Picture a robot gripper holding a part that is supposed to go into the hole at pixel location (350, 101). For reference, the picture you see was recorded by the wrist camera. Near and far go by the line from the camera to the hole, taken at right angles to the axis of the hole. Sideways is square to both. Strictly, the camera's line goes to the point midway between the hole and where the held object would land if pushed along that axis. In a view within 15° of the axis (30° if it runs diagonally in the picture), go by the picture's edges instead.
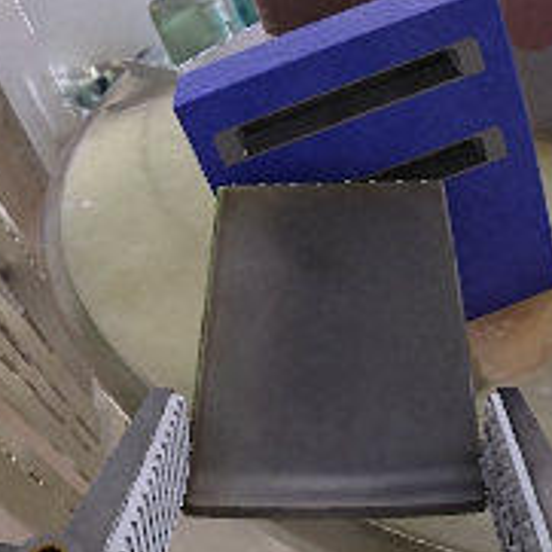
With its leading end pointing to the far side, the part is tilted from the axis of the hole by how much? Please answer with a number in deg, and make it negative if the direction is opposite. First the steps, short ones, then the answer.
Leading end at (330, 187)
50 mm back along its center line: (333, 323)
If it were straight, that would be at (356, 275)
The difference has a component of 44.7 px to the far side
At about 3.07 px/mm, that's 44.7 / 3.07 = 14.6 mm
Its tail end leans asin(14.6 / 50) = 17° that way, so its leading end points to the near side
So: -17
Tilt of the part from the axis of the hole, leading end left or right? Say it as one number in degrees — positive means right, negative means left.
12
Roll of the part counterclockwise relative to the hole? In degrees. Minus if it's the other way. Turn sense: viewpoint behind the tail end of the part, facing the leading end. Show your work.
Across its leading end, its midline runs from (219, 190) to (442, 184)
Matched to the hole, that would run from (227, 211) to (440, 161)
So it's rolled about 16° clockwise
So: -16
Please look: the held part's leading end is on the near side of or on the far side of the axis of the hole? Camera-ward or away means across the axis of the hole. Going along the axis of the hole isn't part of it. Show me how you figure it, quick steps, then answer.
Leading end at (330, 187), hole at (350, 101)
Gap along the axis ≈ 8.3 mm
Pushed straight in, it lands at (327, 176)
Its miss has a component of 62.0 px to the far side
Scale that way ≈ 2.88 px/mm
Offset = 62.0 / 2.88 = 21.5 mm
So: far side
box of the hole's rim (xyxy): [233, 45, 464, 157]
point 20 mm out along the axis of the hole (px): (361, 124)
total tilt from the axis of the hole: 21°
